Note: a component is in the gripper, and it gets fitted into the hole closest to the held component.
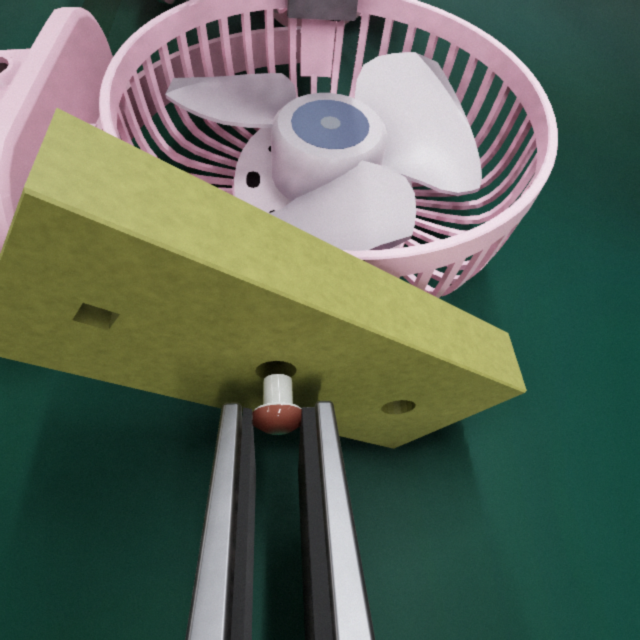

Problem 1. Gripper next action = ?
Move the component 1.5 mm farther from the camera. Then guide it straight in.
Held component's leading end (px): (277, 380)
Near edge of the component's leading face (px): (277, 373)
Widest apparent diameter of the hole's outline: 41 px
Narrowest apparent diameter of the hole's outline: 19 px
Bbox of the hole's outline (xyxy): [255, 360, 296, 380]
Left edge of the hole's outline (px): (255, 371)
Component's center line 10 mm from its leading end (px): (278, 419)
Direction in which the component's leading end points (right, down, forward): [-0.06, -0.83, 0.56]
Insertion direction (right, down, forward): [-0.06, -0.83, 0.56]
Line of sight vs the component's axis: 62.7°
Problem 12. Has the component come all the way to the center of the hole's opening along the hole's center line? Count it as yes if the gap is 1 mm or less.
No
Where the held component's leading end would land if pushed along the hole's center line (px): (277, 367)
